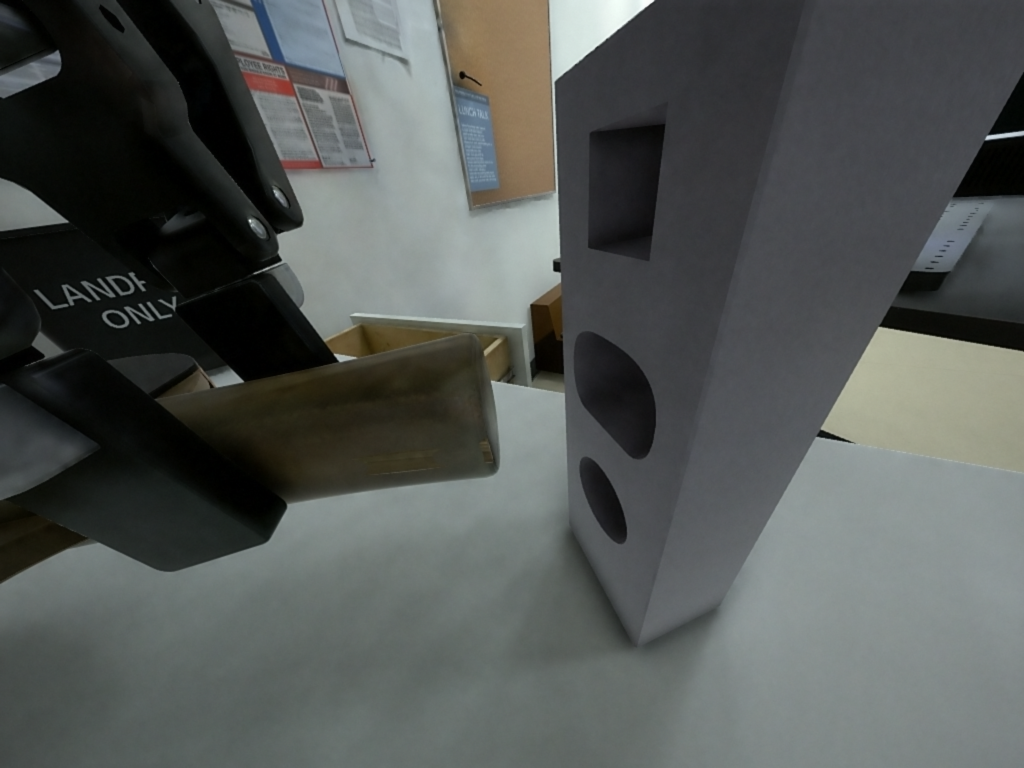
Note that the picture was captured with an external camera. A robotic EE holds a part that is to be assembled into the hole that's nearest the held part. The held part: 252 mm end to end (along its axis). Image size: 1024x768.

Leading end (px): [489, 397]
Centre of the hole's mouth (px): [606, 391]
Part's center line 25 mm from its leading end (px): [380, 419]
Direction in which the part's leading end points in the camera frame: [0.98, -0.19, -0.01]
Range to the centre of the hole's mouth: 8.1 cm
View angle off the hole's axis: 62°

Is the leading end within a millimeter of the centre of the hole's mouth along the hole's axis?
No
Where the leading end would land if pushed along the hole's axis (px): [607, 364]

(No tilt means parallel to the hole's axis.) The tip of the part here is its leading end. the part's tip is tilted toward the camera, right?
yes

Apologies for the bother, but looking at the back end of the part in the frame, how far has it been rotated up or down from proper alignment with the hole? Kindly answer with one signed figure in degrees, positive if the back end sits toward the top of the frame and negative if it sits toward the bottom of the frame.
+5°

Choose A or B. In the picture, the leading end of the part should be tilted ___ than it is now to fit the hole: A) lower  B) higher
B

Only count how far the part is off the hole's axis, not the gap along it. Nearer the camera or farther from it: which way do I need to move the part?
Farther from it.

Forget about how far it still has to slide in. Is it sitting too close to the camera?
Yes
